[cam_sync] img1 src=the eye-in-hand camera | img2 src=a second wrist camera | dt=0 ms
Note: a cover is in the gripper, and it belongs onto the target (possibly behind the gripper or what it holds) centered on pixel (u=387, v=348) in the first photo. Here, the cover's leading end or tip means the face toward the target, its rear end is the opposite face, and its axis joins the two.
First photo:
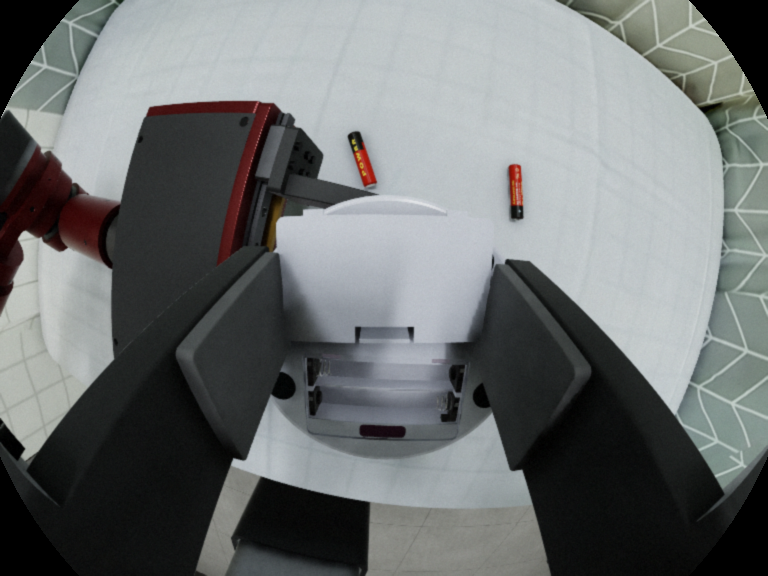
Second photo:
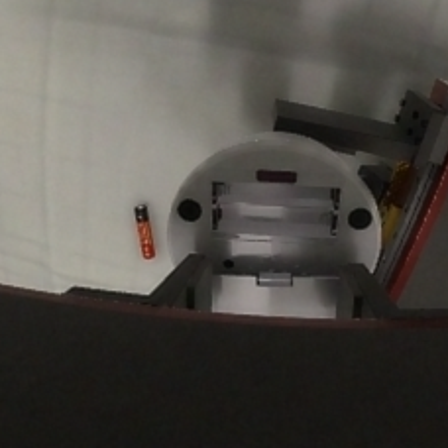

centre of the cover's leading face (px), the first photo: [384, 321]
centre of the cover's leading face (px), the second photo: [275, 274]
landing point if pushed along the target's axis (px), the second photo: [275, 267]
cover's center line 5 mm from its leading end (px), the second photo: [274, 281]
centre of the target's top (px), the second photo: [272, 248]
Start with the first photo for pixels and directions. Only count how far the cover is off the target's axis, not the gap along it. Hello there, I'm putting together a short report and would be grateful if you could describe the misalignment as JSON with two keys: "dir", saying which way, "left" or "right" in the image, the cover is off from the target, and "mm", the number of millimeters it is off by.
{"dir": "left", "mm": 0.6}
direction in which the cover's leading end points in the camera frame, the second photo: [0.02, -0.31, 0.95]
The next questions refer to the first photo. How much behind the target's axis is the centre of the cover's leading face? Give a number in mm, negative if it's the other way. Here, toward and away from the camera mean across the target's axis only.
-9.4
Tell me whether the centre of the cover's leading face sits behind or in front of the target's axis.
in front
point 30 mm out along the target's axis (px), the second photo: [269, 296]
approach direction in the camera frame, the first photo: [-0.01, -0.14, 0.99]
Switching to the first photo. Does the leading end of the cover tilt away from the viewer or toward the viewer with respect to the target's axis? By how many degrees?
6° toward
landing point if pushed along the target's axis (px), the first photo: [384, 316]
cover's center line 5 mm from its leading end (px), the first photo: [384, 328]
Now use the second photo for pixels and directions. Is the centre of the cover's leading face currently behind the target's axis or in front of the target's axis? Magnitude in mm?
9.2 mm behind
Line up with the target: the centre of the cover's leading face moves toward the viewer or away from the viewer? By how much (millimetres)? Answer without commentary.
9.2 mm toward
